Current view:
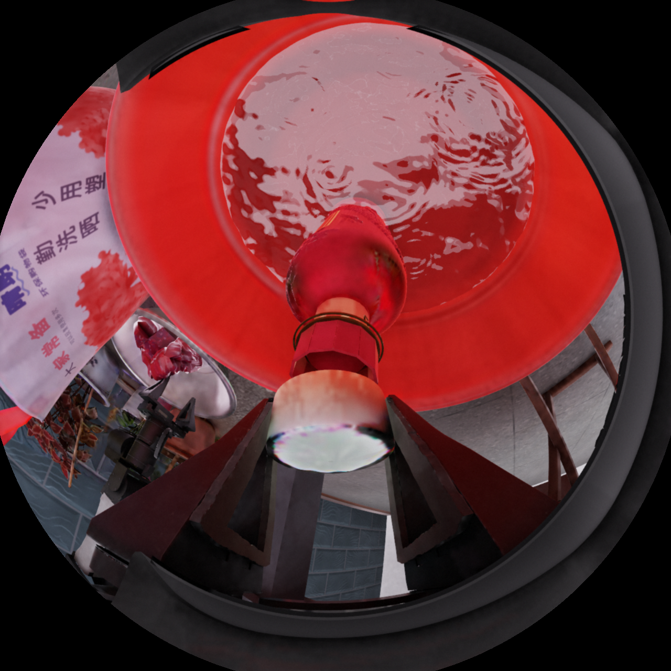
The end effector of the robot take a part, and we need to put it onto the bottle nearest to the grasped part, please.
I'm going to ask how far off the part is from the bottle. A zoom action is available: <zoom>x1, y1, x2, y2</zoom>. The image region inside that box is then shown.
<zoom>240, 320, 420, 500</zoom>
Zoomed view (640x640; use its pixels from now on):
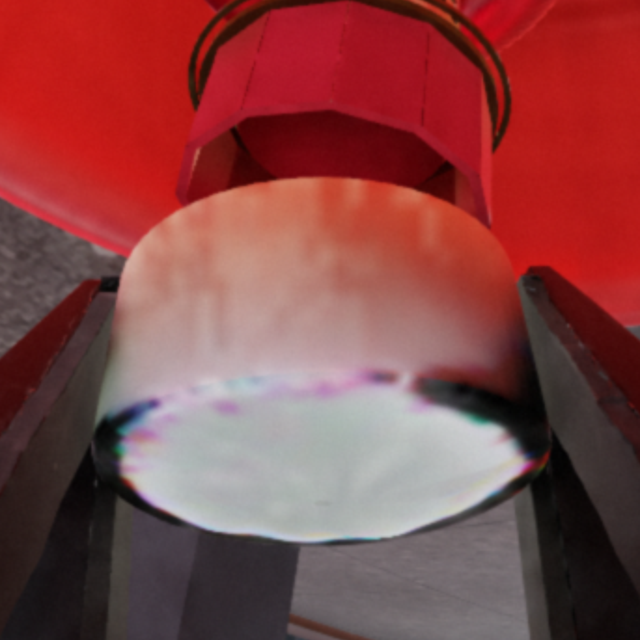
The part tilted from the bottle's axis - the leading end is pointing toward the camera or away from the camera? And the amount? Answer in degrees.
Away, 4 degrees
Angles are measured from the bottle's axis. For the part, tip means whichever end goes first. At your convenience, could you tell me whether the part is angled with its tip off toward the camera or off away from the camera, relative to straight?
Away
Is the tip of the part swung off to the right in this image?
No.
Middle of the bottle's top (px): [330, 214]
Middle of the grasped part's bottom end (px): [317, 304]
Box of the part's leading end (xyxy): [120, 173, 513, 394]
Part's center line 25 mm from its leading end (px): [321, 505]
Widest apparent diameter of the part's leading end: 393 px
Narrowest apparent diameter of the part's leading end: 222 px
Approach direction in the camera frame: [0.12, -0.67, 0.74]
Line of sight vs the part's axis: 56 degrees
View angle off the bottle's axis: 53 degrees
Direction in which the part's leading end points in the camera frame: [-0.03, -0.64, 0.77]
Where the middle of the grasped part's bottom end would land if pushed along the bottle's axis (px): [332, 212]
